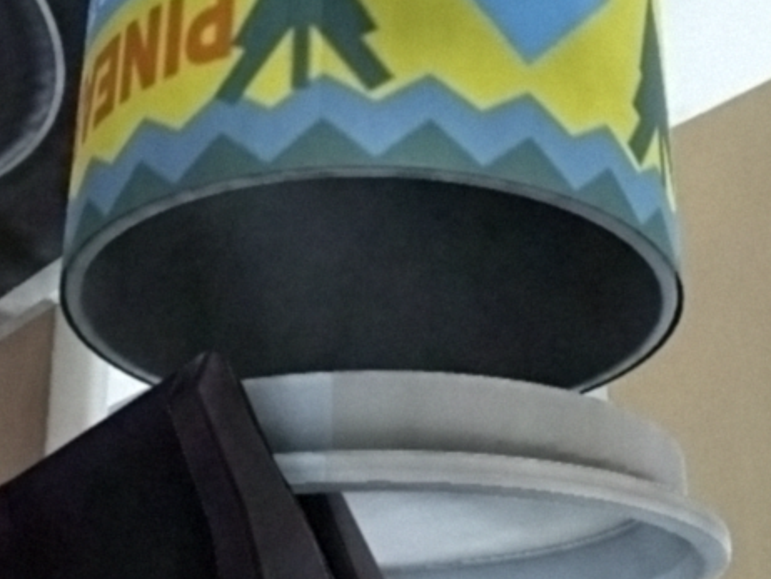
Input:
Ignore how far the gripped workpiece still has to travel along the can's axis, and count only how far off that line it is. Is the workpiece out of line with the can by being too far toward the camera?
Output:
Yes

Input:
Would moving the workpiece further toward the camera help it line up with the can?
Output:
No

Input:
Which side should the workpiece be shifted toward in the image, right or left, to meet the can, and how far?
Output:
Left, 0.7 mm

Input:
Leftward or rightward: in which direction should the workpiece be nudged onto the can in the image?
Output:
Leftward
